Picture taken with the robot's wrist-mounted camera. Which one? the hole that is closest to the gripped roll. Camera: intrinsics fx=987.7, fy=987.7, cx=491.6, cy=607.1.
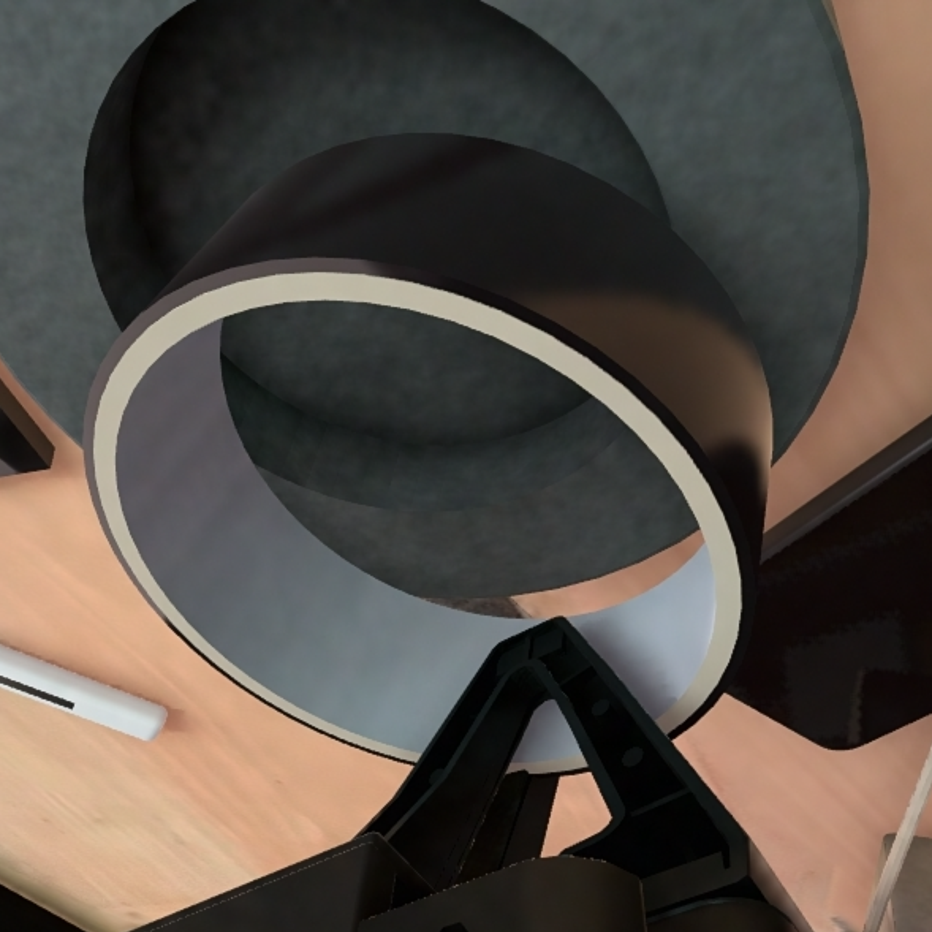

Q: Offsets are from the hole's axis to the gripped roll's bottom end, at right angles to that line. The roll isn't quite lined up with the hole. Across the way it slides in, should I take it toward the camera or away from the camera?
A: toward
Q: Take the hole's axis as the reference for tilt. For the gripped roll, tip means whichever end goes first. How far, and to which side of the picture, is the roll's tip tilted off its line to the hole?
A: 7.8° to the right
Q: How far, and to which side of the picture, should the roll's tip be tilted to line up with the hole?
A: 7.8° to the left
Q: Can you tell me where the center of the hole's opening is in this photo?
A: (379, 300)
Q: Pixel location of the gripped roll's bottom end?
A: (468, 436)
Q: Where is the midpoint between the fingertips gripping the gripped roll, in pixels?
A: (547, 670)
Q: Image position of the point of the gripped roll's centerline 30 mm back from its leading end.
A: (404, 579)
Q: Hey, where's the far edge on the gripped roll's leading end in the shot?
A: (407, 610)
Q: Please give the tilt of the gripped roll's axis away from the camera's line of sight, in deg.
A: 40.5°
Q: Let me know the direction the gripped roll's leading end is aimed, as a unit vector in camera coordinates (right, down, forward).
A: [0.25, -0.71, 0.65]
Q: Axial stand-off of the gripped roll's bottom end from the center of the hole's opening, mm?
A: 14.3 mm
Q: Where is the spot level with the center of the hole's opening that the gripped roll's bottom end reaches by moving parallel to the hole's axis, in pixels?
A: (481, 375)
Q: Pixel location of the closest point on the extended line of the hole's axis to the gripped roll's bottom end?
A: (358, 359)
